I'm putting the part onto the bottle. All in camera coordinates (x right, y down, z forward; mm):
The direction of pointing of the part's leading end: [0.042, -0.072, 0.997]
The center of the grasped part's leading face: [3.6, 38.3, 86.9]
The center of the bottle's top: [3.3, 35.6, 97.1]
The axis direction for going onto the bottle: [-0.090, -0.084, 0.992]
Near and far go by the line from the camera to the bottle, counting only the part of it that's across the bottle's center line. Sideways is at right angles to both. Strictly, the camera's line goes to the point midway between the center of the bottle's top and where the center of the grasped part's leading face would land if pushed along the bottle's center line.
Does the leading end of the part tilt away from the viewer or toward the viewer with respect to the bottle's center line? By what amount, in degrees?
Away, 3°
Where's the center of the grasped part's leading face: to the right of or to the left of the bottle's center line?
Left
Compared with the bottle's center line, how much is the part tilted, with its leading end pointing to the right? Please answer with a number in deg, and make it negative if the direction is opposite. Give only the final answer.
7
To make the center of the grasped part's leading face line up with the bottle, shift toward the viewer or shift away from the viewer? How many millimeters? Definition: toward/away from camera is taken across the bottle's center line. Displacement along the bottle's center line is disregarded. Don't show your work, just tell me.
Toward, 1.6 mm
